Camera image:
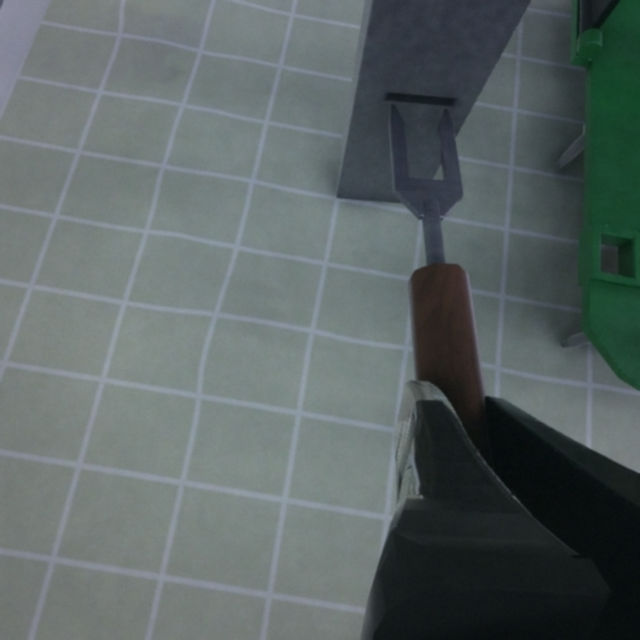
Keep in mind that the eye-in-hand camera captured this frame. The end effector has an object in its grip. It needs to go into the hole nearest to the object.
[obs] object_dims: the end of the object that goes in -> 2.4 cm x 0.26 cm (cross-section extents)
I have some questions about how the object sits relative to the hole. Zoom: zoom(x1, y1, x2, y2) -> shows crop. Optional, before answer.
zoom(250, 70, 530, 350)
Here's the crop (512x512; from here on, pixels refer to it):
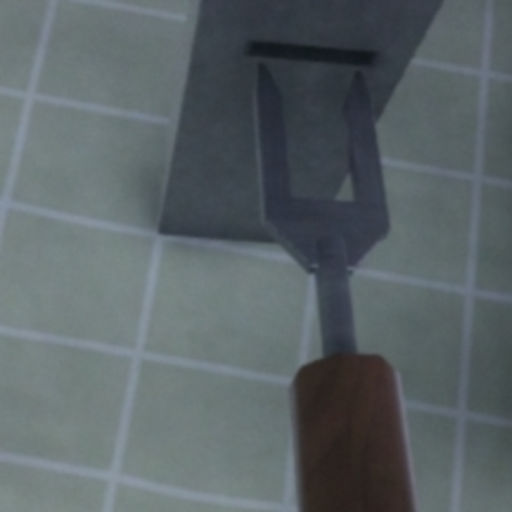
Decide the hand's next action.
Swing the object's rear end 4° left and 9° to the far side, pivoting on its leading end. Move the object 1.8 mm to the near side. Then push it straight in.
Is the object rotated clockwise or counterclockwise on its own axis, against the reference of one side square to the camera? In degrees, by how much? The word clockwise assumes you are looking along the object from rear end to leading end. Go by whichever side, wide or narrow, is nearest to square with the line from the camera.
clockwise, 21°
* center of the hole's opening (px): (311, 53)
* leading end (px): (309, 71)
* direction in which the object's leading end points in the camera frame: [0.01, -0.91, 0.42]
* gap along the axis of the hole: 2.7 mm
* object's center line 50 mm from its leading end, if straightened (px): (309, 292)
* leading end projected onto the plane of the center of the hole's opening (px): (309, 60)
